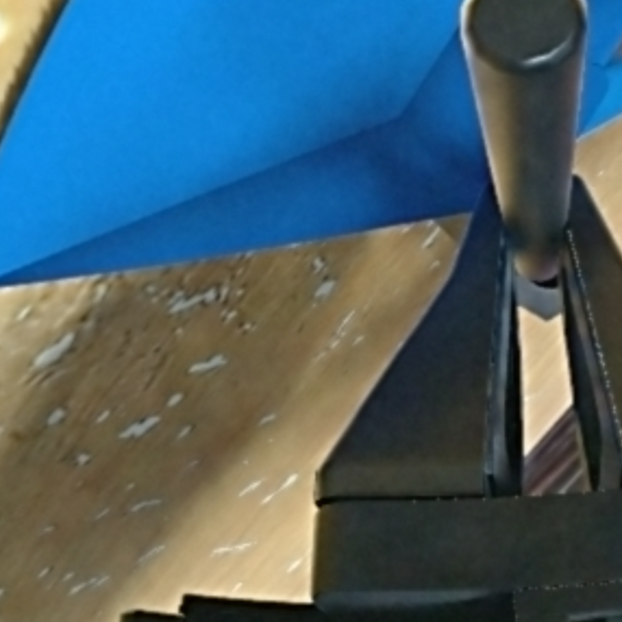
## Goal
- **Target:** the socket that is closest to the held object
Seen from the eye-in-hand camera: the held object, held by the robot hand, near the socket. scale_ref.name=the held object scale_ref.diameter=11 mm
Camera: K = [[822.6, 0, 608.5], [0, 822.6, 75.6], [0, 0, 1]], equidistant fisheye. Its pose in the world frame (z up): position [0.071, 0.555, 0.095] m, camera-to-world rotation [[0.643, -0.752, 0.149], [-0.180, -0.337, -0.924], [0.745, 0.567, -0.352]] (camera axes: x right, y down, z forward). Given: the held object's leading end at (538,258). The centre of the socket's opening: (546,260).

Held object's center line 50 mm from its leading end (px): (534,205)
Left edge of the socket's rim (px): (514,260)
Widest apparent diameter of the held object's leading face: 50 px
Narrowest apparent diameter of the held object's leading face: 48 px
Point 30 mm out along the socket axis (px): (533,263)
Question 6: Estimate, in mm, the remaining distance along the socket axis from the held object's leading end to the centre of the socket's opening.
Can't tell exactly when looking along the axis: about 0 to 18 mm. A look from the side would settle it.
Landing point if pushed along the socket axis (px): (542,257)
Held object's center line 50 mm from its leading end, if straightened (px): (508,263)
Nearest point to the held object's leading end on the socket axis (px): (542,261)
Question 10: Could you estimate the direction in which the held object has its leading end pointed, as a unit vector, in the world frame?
[-0.20, -0.97, -0.16]
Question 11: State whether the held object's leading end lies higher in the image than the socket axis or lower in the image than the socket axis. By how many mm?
Higher, 0.7 mm
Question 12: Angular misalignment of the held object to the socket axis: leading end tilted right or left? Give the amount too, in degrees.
Left, 5°
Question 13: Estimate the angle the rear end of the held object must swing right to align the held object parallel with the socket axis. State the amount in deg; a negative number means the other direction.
-5
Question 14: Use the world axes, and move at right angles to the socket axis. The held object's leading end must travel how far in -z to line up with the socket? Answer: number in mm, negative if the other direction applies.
-1.2
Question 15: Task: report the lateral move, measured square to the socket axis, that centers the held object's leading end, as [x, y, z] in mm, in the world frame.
[0.1, -0.3, 1.2]
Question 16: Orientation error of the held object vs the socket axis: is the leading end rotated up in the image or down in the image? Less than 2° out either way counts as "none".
Down
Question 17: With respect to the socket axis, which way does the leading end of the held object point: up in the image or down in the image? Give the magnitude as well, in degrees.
Down, 11°
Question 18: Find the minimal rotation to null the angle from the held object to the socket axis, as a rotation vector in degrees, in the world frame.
[3, -3, 11]
